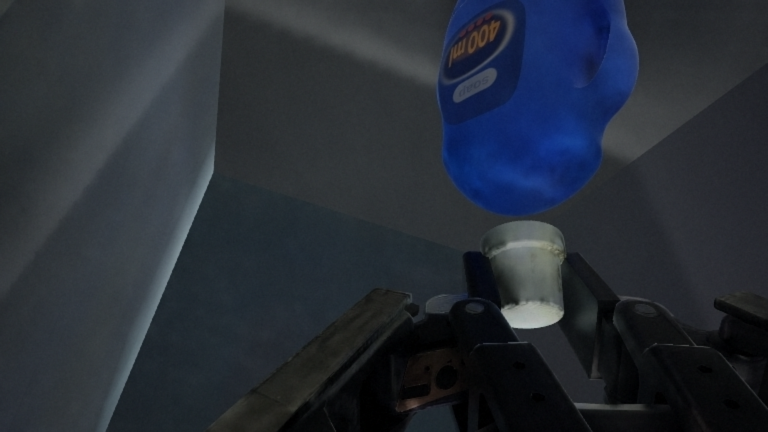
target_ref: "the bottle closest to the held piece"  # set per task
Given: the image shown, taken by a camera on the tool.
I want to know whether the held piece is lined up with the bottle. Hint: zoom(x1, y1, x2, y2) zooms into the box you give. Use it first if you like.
zoom(450, 140, 660, 350)
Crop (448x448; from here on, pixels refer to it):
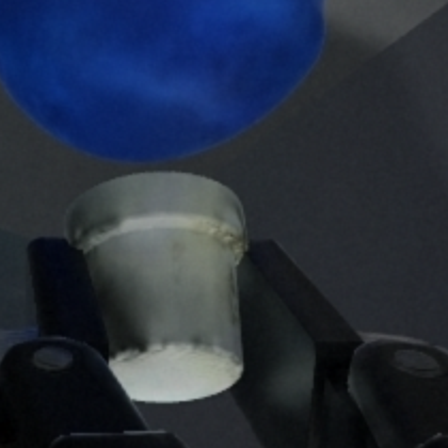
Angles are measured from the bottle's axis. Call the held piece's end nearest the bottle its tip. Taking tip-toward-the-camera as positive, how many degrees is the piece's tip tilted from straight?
-2 degrees
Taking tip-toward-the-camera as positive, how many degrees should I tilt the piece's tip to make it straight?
2 degrees
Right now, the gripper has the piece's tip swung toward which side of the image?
Left
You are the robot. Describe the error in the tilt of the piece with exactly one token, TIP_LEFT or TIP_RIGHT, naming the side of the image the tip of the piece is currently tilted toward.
TIP_LEFT
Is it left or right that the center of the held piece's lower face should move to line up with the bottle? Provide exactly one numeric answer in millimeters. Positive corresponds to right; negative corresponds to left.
+0.2
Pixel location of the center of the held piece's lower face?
x=151, y=217
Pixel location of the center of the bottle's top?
x=155, y=138
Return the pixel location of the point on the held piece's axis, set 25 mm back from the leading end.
x=168, y=377
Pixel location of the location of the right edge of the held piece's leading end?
x=242, y=212
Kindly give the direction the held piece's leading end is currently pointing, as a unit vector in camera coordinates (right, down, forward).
[0.05, -0.83, 0.55]
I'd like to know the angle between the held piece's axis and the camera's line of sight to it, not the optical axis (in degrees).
60°
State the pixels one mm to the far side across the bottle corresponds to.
3.6
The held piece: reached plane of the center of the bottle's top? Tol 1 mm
no
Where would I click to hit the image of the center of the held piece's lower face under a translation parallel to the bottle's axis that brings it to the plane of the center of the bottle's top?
x=154, y=139
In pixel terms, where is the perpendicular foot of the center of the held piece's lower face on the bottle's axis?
x=152, y=216
